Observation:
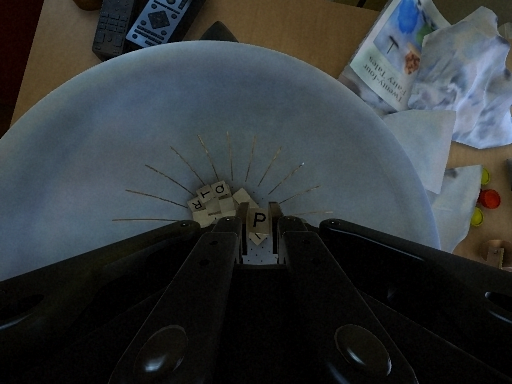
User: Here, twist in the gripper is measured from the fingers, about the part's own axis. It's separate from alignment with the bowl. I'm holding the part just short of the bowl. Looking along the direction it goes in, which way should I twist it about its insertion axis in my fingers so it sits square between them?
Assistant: Counterclockwise
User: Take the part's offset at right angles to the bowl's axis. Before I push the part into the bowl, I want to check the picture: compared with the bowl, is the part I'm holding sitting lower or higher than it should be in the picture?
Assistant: higher
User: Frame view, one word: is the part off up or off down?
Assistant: up
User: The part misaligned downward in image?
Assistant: No
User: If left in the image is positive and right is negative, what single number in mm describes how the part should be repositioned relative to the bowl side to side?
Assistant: +26 mm
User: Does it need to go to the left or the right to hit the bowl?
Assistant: left
